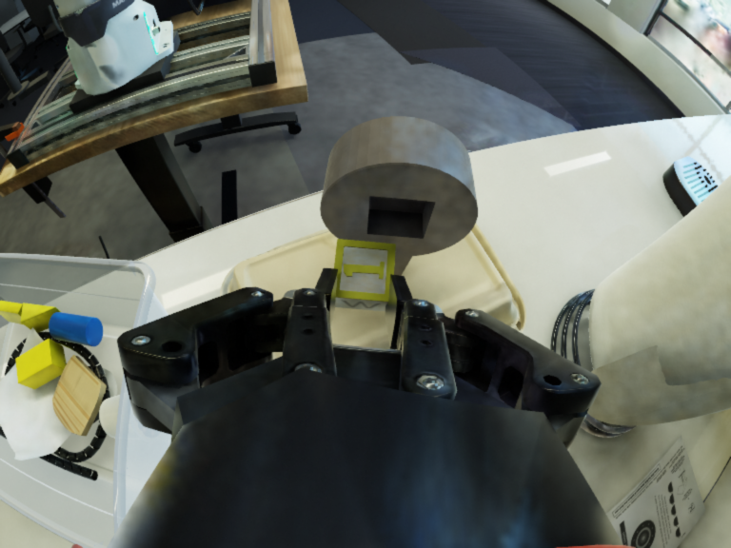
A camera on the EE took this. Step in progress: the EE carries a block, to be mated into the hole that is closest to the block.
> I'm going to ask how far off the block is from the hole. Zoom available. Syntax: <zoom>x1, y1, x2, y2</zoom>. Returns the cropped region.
<zoom>250, 150, 480, 380</zoom>
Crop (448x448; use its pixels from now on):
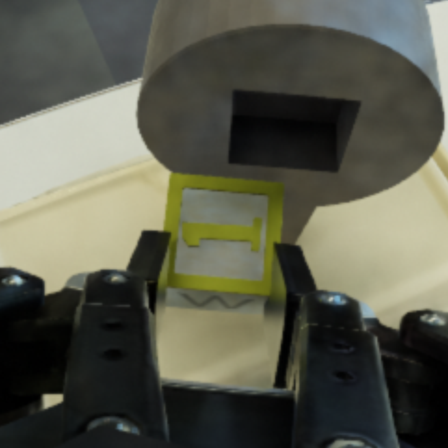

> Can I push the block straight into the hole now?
No. Tilt the block's rear end 11° to the near side, pivoting on its leading end. Shift the block 16.6 mm right and 14.6 mm to the near side. Then slide it straight in.

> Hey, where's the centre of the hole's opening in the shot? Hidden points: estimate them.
(290, 134)

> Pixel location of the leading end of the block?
(224, 197)

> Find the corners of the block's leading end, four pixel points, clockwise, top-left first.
(169, 172), (284, 183), (271, 218), (174, 209)

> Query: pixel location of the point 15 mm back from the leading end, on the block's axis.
(220, 250)

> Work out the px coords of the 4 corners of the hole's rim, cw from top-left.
(233, 89), (362, 101), (338, 172), (227, 163)

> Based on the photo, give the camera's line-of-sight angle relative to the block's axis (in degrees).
71

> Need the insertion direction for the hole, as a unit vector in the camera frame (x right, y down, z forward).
[0.07, -0.90, 0.44]

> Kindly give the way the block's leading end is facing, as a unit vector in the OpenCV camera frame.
[0.08, -0.96, 0.26]

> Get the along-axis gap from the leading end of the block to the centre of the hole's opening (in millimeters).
11.8

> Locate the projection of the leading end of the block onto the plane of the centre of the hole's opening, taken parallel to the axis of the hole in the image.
(227, 160)

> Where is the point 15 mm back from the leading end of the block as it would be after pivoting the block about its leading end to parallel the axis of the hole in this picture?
(221, 246)
